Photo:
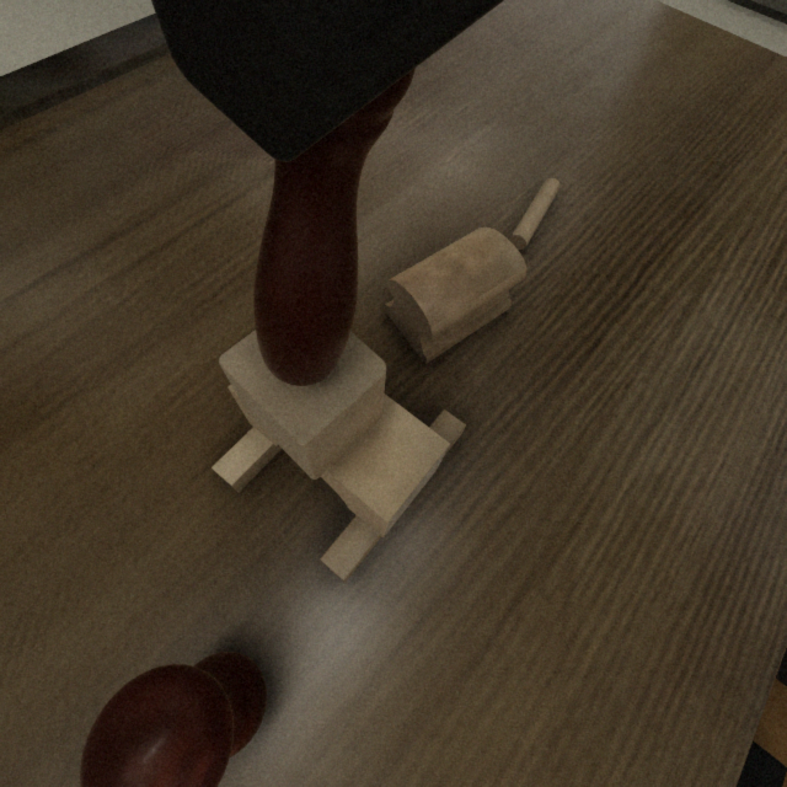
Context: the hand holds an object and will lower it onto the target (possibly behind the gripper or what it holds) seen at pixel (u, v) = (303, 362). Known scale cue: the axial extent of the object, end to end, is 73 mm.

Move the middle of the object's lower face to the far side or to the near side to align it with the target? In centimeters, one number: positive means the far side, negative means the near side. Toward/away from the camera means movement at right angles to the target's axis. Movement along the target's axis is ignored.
-0.03
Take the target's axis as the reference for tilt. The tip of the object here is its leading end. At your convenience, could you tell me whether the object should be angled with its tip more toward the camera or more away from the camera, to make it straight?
Toward
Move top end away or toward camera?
away
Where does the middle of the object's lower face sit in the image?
x=300, y=354
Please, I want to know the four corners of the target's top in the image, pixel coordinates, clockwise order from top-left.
x=213, y=356, x=305, y=290, x=392, y=367, x=301, y=446
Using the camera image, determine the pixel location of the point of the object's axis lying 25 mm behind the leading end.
x=307, y=284
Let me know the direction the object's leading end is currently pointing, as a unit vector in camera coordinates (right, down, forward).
[-0.23, 0.42, 0.88]
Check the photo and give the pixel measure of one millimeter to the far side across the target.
3.7
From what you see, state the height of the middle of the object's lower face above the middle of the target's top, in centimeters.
0.30
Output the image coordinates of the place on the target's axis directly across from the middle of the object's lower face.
x=302, y=355
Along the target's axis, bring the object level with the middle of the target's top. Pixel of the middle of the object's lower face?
x=302, y=361
